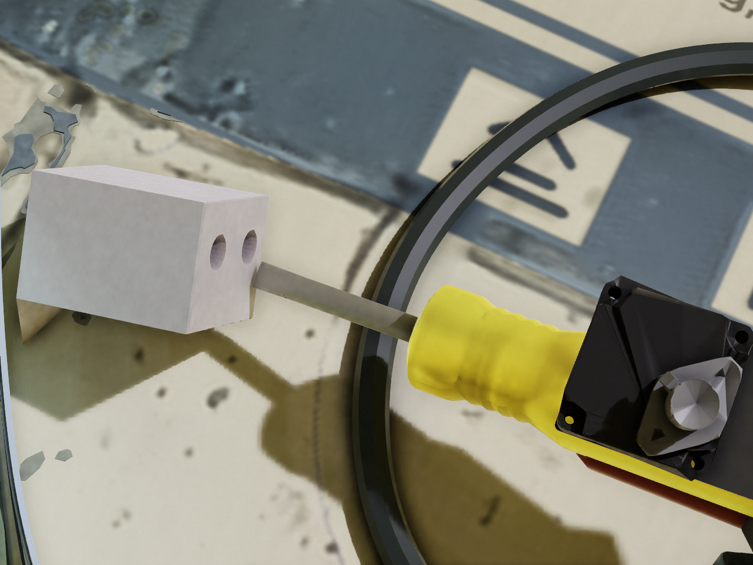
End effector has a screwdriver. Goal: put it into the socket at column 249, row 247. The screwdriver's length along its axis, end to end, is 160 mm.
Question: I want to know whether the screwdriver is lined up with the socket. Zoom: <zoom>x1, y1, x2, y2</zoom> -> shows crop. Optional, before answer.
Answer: <zoom>190, 200, 350, 360</zoom>
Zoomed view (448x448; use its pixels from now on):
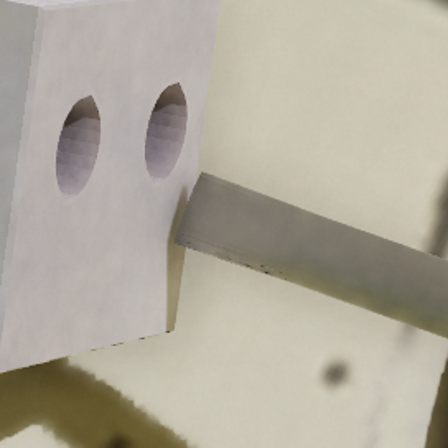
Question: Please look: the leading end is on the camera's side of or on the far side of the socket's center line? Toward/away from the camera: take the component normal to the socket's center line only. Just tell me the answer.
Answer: far side
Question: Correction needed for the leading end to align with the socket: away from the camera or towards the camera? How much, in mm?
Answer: towards, 5.0 mm
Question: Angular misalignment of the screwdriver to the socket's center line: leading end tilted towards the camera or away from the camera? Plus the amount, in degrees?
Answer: away, 4°
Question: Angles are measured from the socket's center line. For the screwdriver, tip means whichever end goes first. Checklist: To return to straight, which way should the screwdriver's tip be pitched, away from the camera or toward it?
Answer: The tip should be pitched 4° toward the camera.
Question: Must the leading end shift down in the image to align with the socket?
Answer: no
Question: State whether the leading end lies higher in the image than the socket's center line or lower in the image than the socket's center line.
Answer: lower
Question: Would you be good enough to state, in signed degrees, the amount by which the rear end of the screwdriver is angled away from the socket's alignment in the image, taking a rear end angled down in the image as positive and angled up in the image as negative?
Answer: +7°
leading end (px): [188, 207]
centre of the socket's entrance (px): [166, 132]
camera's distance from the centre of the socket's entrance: 52.6 cm
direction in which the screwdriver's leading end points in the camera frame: [-0.87, -0.30, 0.39]
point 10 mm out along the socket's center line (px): [274, 154]
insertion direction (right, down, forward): [-0.93, -0.18, 0.33]
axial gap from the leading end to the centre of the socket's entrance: 1.2 mm
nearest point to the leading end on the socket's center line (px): [179, 135]
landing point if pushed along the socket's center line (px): [175, 204]
